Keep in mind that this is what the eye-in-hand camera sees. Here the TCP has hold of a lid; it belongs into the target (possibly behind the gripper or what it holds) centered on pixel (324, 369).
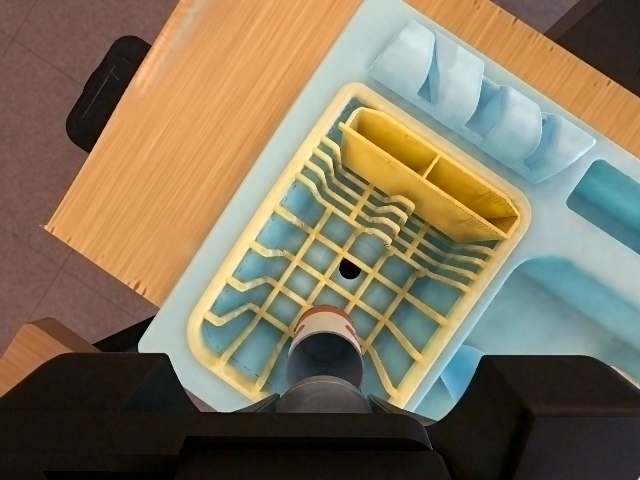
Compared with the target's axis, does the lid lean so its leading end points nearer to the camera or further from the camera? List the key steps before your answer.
If it were straight, the lid would be seen about 33° from end-on
It's seen about 45° from end-on
Its back end leans 45 - 33 = 12° further from the camera, so its leading end points nearer to the camera
Final answer: nearer
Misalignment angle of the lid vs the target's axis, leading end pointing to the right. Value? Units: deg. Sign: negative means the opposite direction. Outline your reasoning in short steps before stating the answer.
Leading end at [323, 412]
10 mm back along its center line: [323, 431]
If it were straight, that would be at [322, 426]
The difference has a component of 0.8 px to the right
At about 2.28 px/mm, that's 0.8 / 2.28 = 0.4 mm
Its back end leans asin(0.4 / 10) = 2° that way, so its leading end points to the left
Final answer: -2
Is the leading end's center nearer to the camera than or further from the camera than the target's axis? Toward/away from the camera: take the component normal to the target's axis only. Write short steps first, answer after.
Leading end at [323, 412], target at [324, 369]
Gap along the axis ≈ 23.1 mm
Pushed straight in, it lands at [324, 385]
Its miss has a component of 15.7 px further from the camera
Scale that way ≈ 1.78 px/mm
Offset = 15.7 / 1.78 = 8.8 mm
Final answer: further
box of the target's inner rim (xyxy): [287, 332, 362, 407]
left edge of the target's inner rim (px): [287, 368]
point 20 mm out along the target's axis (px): [324, 390]
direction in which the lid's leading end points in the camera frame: [0.00, -0.24, 0.97]
